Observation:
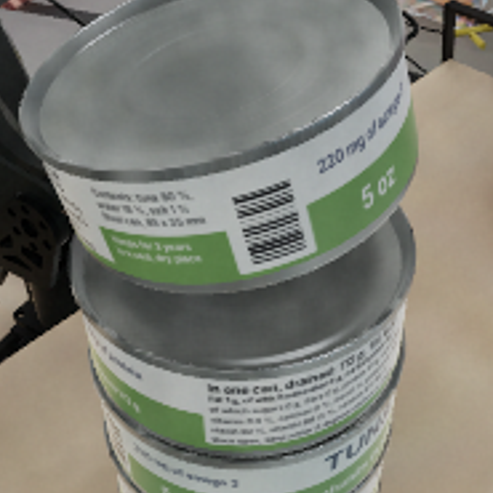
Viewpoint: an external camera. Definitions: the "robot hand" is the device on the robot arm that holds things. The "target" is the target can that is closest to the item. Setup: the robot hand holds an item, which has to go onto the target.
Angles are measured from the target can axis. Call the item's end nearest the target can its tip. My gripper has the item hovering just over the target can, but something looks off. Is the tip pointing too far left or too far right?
Too far right.
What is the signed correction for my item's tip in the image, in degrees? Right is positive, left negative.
-11°
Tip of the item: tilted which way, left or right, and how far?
11° to the right
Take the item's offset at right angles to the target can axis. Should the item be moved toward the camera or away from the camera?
toward the camera
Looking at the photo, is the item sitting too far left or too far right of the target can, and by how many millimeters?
Too far right, 1.9 mm
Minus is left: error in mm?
1.9 mm
